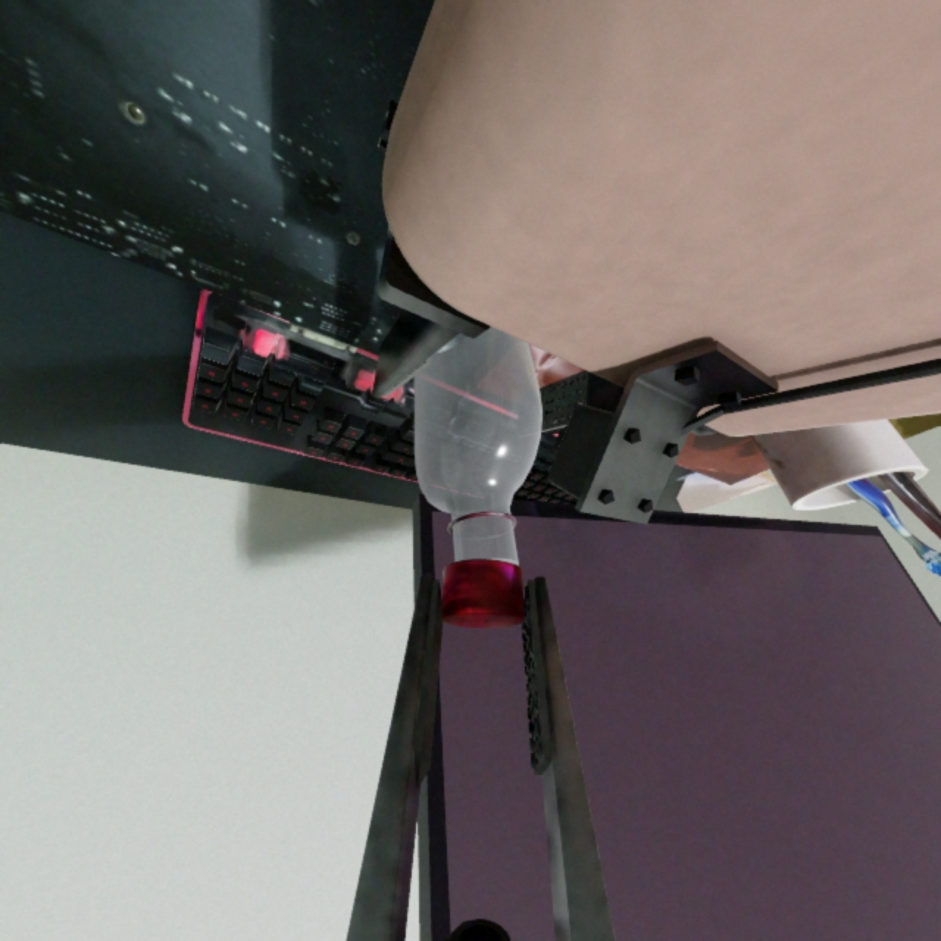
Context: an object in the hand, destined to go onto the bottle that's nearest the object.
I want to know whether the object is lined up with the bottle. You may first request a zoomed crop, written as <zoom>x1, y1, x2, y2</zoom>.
<zoom>400, 510, 550, 660</zoom>
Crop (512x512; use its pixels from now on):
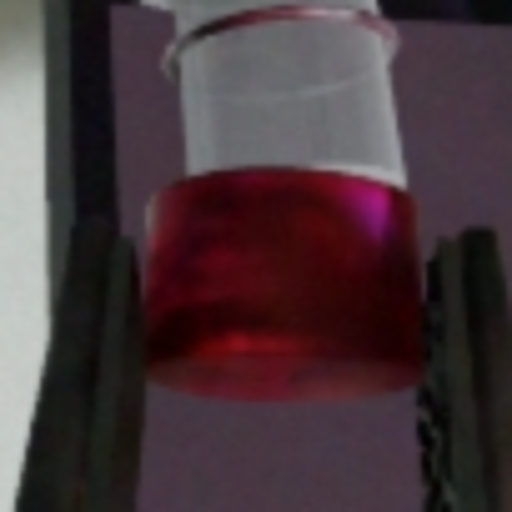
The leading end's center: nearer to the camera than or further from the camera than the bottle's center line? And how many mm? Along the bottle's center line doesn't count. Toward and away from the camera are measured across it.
Unclear from this view: somewhere between 7 mm nearer and 3 mm further. I'd look again from closer, or from another side.
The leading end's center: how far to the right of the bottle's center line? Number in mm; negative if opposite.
-2
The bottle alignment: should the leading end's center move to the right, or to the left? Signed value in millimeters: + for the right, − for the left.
2
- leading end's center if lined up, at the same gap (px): (300, 219)
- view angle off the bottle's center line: 75 deg
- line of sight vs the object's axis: 74 deg
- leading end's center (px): (281, 209)
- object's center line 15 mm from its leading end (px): (282, 352)
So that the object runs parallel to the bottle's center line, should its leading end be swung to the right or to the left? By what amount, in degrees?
left, 6 deg
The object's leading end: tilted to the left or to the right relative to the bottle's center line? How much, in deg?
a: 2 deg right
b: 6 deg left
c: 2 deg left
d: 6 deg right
d
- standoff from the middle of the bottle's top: 3 mm
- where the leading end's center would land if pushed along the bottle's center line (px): (279, 186)
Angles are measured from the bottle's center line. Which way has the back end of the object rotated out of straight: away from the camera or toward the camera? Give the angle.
Toward the camera, 2°
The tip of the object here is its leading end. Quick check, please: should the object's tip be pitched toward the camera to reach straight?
Yes
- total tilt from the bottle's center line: 6 deg
